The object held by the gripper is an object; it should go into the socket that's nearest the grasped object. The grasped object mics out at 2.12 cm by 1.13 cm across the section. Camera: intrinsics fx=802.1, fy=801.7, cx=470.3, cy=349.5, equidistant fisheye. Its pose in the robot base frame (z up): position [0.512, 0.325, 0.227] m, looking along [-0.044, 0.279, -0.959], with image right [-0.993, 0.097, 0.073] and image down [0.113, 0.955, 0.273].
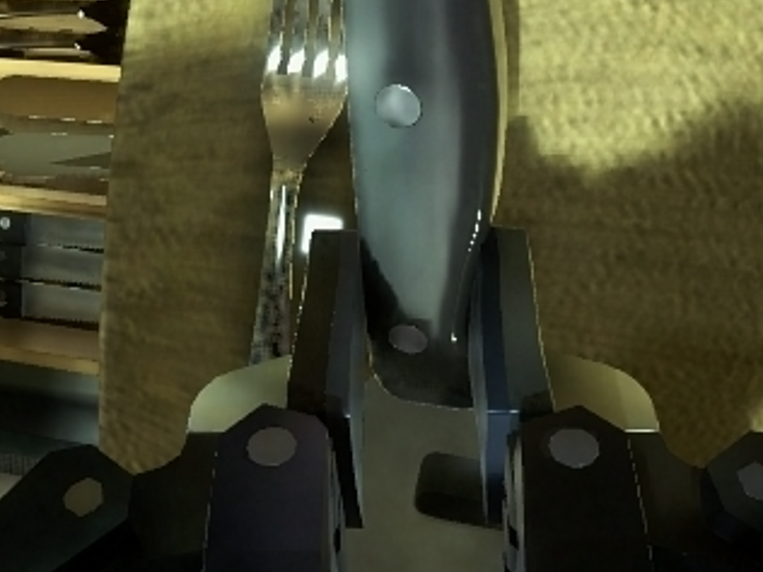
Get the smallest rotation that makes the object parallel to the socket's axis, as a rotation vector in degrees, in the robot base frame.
[-6, -3, -6]

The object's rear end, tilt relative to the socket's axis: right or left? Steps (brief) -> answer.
Leading end at (439, 388)
50 mm back along its center line: (434, 125)
If it were straight, that would be at (485, 147)
The difference has a component of 56.9 px left
At about 7.79 px/mm, that's 56.9 / 7.79 = 7.3 mm
Its rear end leans asin(7.3 / 50) = 8° that way, so its leading end points right
Answer: Left

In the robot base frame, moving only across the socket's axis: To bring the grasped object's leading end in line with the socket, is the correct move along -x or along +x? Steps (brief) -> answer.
Move right ≈ 11.7 mm, along [-0.94, 0.31, 0.15]
Move farther from the camera ≈ 0.7 mm, along [-0.30, -0.49, -0.82]
x: 11.7 × -0.94 + 0.7 × -0.3 = -11.2 mm
Answer: -x

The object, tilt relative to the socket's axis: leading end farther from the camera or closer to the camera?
Closer

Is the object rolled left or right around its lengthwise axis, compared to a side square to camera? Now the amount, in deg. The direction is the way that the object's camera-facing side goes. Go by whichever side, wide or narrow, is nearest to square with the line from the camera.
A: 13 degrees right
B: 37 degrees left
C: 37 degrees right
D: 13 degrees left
D

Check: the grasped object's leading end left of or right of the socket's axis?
Left

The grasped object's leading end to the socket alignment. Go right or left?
Right

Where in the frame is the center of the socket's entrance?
(479, 492)

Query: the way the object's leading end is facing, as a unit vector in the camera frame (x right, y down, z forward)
[-0.01, 0.71, 0.70]

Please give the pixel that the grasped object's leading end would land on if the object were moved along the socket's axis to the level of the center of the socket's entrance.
(422, 481)
